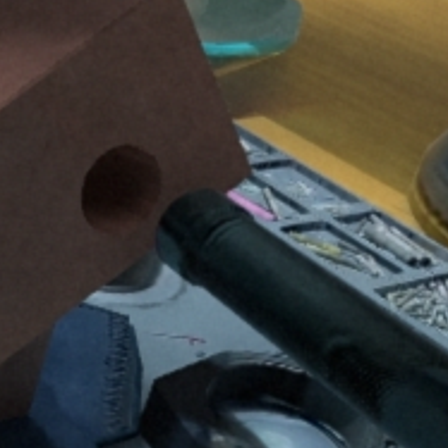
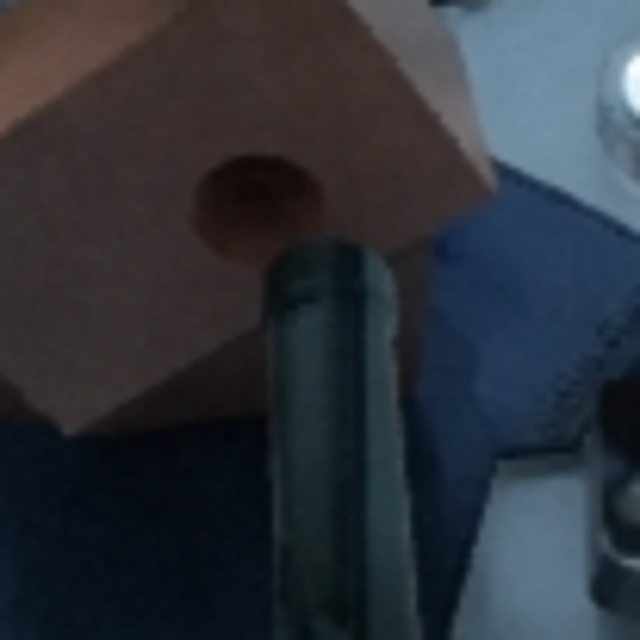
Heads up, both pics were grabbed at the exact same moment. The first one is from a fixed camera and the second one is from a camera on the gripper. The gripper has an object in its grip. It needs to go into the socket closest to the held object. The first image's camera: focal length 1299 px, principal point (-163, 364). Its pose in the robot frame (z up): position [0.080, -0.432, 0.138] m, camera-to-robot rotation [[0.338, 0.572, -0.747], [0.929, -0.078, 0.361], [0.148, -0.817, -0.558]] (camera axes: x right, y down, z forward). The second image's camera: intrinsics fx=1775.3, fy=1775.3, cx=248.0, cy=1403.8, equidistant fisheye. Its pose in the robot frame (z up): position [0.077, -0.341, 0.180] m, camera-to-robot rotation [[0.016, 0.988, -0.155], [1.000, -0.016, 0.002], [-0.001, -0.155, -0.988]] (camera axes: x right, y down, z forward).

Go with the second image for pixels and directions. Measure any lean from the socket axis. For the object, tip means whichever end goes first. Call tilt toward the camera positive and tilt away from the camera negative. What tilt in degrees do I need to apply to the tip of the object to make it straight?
-7.9°

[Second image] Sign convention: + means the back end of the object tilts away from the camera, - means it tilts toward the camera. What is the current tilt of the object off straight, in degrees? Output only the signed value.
+7.9

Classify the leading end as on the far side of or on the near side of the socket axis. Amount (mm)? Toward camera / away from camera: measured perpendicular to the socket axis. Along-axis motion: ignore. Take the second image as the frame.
Far side, 3 mm

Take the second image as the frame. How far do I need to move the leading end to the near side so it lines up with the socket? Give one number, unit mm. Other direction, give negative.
3
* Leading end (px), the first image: (189, 226)
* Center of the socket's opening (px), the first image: (121, 190)
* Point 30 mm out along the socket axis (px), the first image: (276, 264)
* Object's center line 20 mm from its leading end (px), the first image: (291, 301)
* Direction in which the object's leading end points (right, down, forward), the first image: [-0.35, -0.50, 0.79]
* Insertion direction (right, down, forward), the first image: [-0.36, -0.38, 0.85]
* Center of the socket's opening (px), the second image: (259, 210)
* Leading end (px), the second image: (325, 279)
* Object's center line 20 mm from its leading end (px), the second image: (336, 439)
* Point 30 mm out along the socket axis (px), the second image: (267, 403)
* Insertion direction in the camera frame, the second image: [-0.02, -0.93, 0.37]
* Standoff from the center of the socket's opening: 8 mm
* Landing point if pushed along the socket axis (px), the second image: (321, 235)
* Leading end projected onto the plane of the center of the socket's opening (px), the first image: (154, 209)
